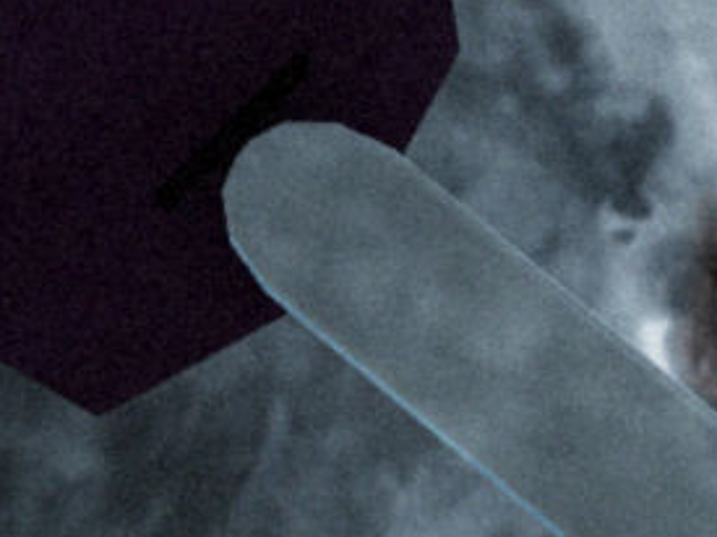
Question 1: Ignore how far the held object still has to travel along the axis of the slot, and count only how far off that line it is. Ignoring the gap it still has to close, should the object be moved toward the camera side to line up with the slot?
Yes
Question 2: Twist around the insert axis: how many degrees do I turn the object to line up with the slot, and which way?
5°, clockwise
